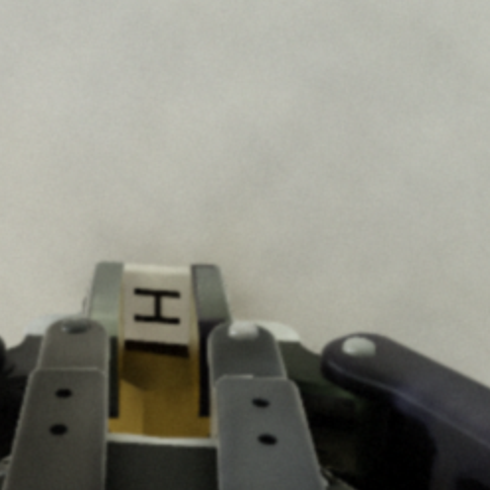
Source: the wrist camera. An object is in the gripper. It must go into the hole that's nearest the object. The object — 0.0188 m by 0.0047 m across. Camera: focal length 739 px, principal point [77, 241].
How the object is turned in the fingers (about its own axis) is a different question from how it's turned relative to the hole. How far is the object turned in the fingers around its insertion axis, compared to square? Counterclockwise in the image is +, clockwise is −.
-8°
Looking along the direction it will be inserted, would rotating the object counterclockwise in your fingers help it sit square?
Yes
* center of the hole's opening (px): [161, 346]
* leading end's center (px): [159, 339]
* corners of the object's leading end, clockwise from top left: [123, 331], [198, 338], [196, 347], [120, 340]
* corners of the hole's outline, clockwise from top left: [123, 334], [207, 345], [203, 359], [116, 347]
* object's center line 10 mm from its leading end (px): [159, 302]
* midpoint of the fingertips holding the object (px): [158, 293]
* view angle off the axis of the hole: 61°
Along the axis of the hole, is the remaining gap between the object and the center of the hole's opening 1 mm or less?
yes
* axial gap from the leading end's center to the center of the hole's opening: 0 mm
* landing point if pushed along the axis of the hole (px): [159, 340]
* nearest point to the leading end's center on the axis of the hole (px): [161, 345]
